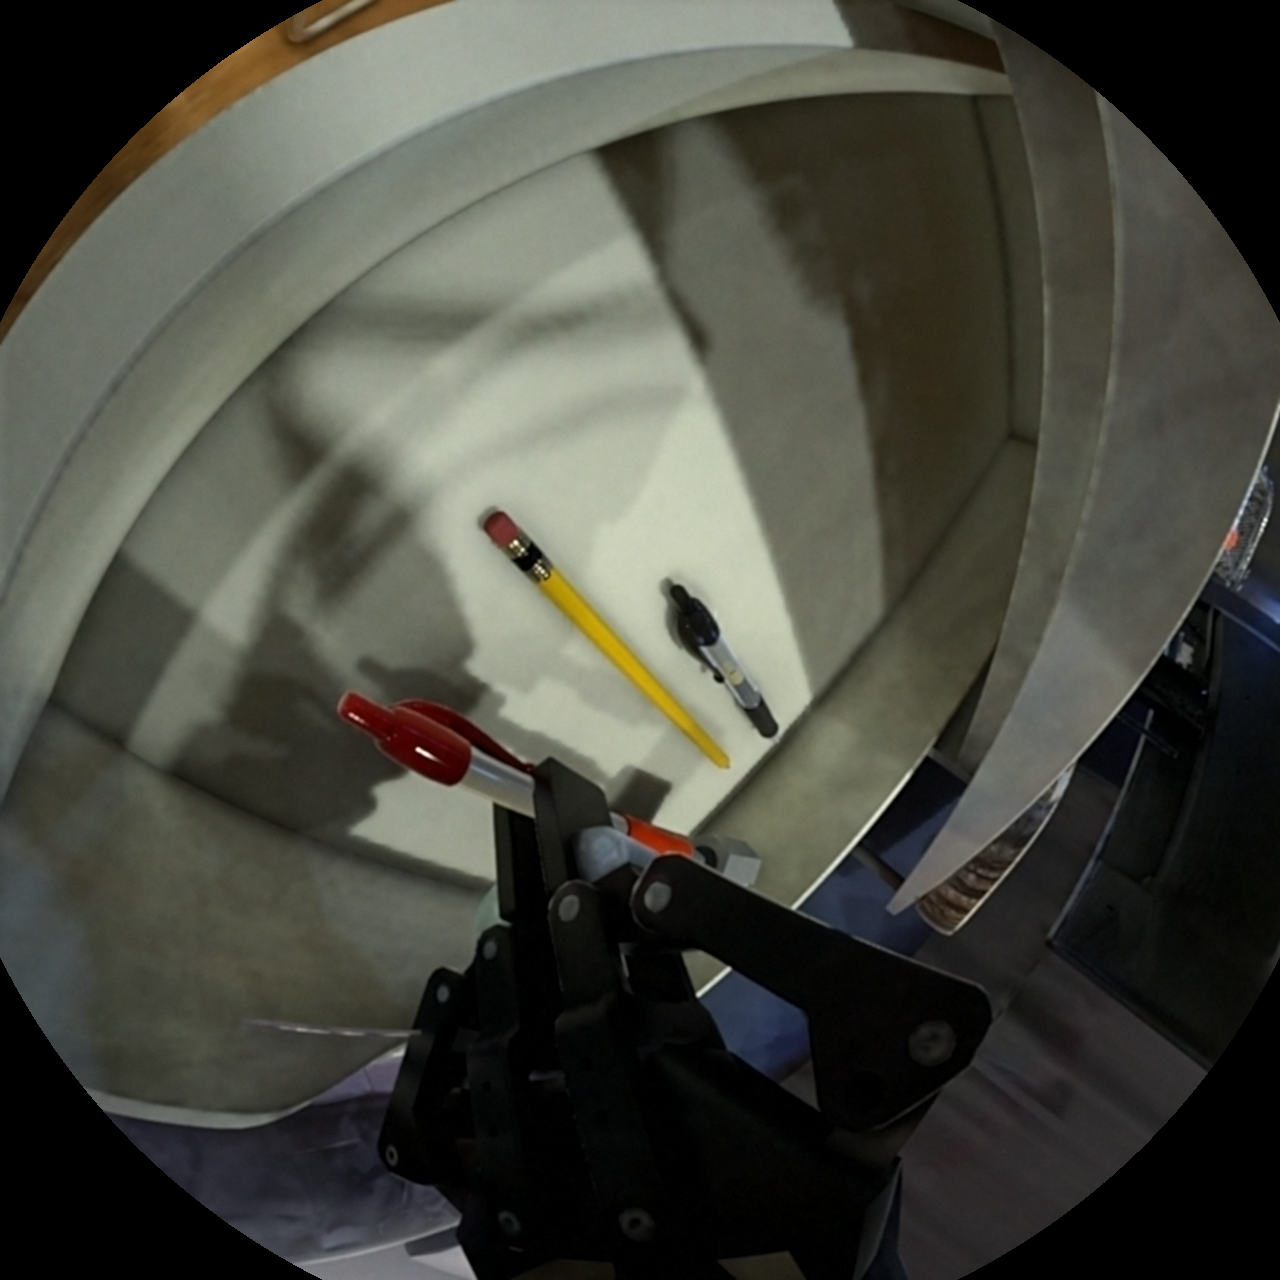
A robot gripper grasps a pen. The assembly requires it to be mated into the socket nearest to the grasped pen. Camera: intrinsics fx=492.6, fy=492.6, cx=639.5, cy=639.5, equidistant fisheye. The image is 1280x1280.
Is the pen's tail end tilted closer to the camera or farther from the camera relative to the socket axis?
farther
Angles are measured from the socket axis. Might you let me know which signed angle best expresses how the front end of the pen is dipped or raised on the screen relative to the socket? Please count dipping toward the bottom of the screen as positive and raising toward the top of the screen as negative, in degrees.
+5°
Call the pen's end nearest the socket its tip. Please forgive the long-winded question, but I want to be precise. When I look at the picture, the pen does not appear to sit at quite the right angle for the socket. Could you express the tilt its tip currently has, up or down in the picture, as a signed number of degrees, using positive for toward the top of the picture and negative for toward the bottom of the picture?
-5°
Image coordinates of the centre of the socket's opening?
x=702, y=861
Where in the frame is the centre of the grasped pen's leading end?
x=700, y=861
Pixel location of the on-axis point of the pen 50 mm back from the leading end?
x=626, y=834
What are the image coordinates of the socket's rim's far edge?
x=687, y=859
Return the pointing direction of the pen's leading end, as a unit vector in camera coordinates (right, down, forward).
[0.55, 0.51, 0.66]
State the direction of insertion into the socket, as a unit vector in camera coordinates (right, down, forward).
[0.51, 0.44, 0.74]
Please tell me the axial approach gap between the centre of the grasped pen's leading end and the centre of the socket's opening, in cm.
0.14 cm
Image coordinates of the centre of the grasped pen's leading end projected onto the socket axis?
x=700, y=860
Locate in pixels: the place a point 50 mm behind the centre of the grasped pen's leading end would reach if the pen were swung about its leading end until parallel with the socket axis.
x=632, y=850
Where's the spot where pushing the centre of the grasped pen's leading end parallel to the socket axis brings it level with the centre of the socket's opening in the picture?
x=701, y=861
